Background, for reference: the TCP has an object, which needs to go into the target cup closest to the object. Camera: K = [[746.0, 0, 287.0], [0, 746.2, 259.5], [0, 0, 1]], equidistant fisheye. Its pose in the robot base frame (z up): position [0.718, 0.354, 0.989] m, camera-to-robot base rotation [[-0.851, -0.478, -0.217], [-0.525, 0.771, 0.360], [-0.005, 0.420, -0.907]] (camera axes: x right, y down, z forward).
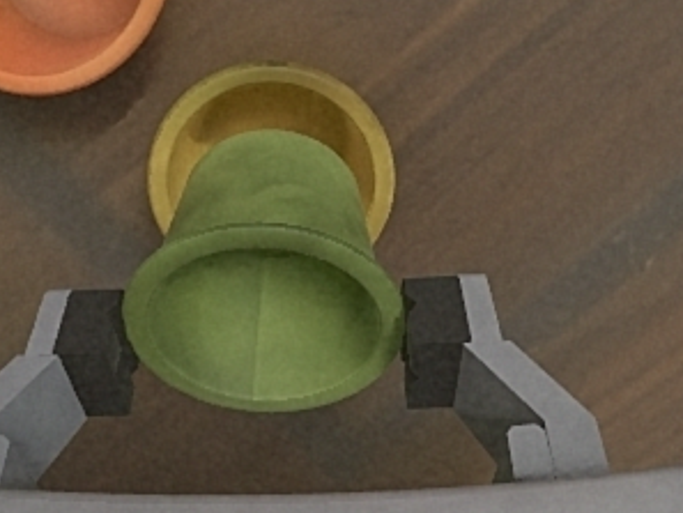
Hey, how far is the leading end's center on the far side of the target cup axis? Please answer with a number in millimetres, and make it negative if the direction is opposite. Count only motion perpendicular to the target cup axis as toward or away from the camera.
-0.4
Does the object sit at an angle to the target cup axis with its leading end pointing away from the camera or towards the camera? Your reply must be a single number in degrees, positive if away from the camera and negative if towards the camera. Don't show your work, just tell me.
-19
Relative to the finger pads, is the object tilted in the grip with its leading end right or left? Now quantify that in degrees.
1° right
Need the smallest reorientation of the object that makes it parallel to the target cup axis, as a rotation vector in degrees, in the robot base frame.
[17, 9, 0]
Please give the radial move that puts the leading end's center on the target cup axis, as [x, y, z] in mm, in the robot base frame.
[0.4, 0.6, 0.0]
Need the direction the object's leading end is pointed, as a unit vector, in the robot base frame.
[0.16, -0.29, -0.94]
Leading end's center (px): (272, 198)
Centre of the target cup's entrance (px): (270, 186)
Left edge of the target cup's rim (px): (165, 179)
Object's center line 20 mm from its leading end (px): (268, 265)
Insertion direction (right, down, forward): [0.00, -0.42, 0.91]
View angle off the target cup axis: 19°
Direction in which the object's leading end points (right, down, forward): [0.02, -0.70, 0.72]
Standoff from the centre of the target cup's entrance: 8.5 mm
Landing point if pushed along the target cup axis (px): (273, 185)
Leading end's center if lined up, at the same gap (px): (269, 199)
